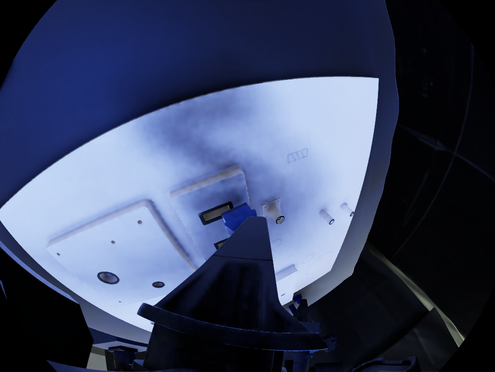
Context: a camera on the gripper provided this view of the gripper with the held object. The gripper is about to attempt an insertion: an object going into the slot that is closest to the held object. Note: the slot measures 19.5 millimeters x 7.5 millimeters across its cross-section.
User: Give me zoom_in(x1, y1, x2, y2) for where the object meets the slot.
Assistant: zoom_in(180, 160, 280, 260)
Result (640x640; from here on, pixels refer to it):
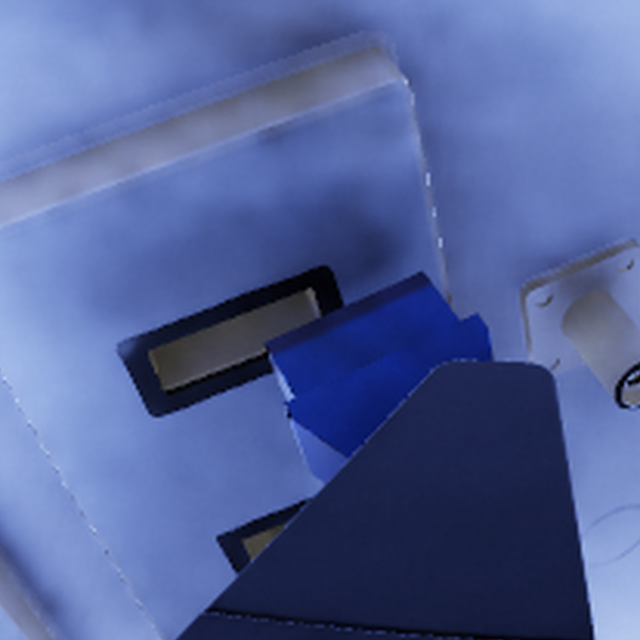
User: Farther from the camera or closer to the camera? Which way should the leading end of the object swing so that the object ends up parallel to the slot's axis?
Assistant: farther
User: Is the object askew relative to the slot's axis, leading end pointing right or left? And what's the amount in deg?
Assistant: 3.1° left
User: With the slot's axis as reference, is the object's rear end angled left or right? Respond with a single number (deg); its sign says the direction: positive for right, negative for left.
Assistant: +3.1
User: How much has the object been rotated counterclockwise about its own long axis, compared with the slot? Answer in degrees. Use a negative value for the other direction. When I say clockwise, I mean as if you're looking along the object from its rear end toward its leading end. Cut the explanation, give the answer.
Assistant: +0.4
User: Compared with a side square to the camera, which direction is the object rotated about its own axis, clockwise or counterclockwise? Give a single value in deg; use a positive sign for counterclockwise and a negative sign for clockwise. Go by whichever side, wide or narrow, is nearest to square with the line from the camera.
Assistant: -11.6
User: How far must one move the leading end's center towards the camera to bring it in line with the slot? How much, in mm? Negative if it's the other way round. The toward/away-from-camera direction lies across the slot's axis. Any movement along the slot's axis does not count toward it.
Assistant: -0.4
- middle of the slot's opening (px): (238, 342)
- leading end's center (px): (350, 326)
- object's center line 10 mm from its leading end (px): (391, 390)
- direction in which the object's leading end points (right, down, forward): [-0.45, -0.55, 0.70]
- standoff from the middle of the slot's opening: 5.7 mm
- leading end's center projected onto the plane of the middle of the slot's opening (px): (332, 294)
